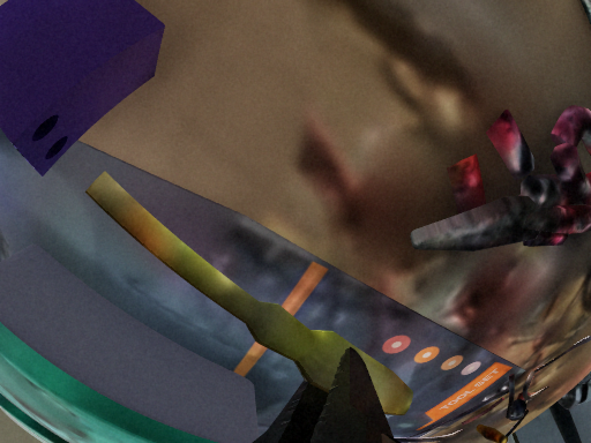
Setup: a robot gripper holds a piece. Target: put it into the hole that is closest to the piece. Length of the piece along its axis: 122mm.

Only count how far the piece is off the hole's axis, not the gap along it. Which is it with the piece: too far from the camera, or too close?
Too close to the camera, 2 mm.
